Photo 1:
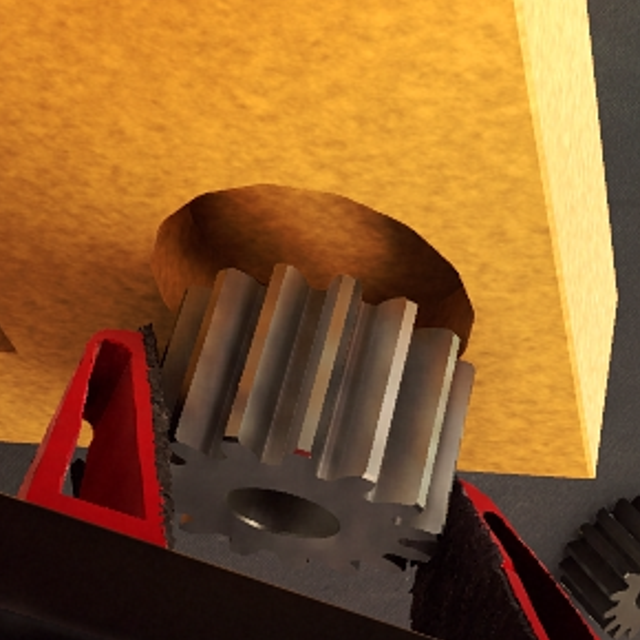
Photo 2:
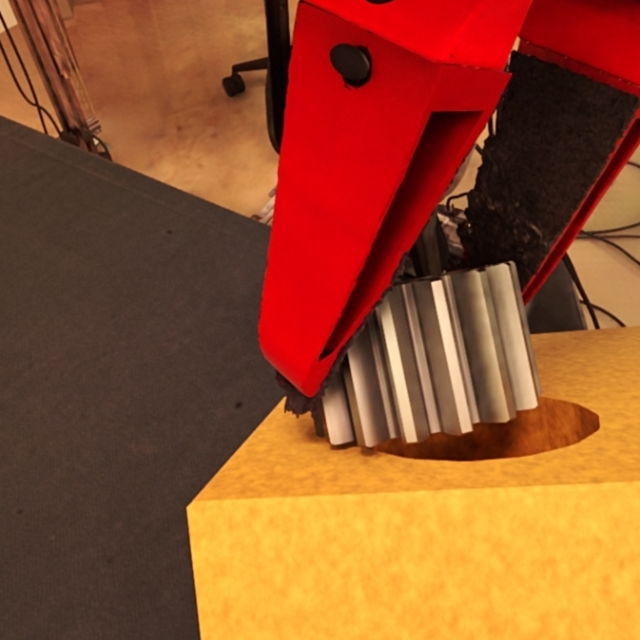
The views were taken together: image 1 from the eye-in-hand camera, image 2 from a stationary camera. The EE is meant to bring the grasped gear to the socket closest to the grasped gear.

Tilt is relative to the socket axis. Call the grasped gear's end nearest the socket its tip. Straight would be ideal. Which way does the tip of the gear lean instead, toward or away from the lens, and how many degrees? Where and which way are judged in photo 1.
Toward the lens, 6°

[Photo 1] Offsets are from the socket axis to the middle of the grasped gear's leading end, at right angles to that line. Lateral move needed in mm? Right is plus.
-4 mm

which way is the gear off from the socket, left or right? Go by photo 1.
right

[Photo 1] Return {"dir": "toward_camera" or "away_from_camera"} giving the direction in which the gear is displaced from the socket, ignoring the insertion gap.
{"dir": "away_from_camera"}
